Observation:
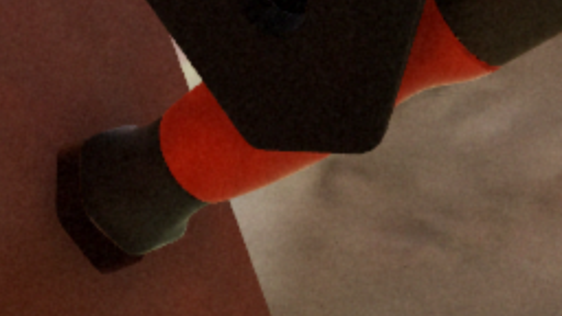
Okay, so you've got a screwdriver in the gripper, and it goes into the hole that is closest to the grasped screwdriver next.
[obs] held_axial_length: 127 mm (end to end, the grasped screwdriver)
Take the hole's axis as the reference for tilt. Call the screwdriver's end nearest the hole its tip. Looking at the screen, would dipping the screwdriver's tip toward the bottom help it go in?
No
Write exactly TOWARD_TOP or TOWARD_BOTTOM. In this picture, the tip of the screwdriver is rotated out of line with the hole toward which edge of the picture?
TOWARD_BOTTOM
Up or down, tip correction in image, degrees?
Up 7°
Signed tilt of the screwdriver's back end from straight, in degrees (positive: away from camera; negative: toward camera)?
-4°
